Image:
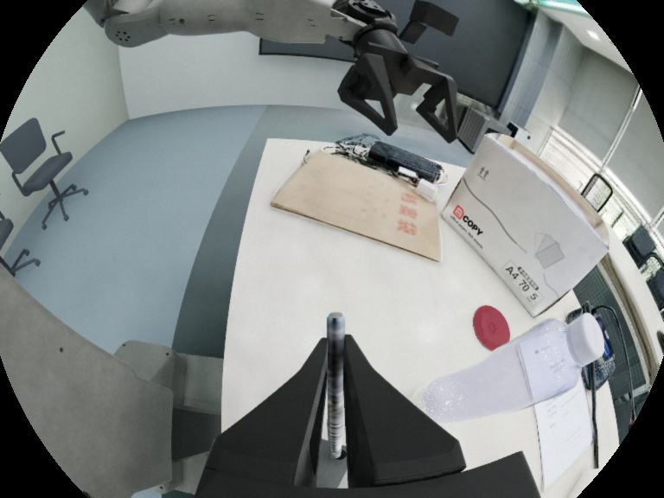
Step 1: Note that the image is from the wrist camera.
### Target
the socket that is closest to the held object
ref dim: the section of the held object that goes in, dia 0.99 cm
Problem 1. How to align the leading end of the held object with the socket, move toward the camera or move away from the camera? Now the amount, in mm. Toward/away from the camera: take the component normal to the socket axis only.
away, 5 mm

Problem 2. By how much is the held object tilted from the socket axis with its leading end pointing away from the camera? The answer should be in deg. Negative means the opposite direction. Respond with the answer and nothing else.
+2

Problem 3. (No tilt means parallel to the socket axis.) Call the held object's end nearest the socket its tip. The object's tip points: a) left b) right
a

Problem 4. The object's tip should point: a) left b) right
b

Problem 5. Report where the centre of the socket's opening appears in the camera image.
(339, 454)

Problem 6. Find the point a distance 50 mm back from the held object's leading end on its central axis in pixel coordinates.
(335, 419)

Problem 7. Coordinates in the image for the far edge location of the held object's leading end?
(334, 450)

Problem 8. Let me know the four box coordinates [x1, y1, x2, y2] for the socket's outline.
[332, 449, 346, 459]

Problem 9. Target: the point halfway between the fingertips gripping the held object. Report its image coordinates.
(336, 345)

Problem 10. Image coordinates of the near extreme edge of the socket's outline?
(339, 459)

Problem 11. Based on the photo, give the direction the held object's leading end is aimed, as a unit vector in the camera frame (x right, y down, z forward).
[0.00, 0.97, 0.23]

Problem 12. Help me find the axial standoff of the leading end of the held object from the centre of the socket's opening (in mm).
9 mm

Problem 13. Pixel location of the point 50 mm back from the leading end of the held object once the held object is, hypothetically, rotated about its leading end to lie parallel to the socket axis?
(333, 417)

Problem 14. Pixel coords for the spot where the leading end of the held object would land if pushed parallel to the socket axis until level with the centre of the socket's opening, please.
(335, 459)
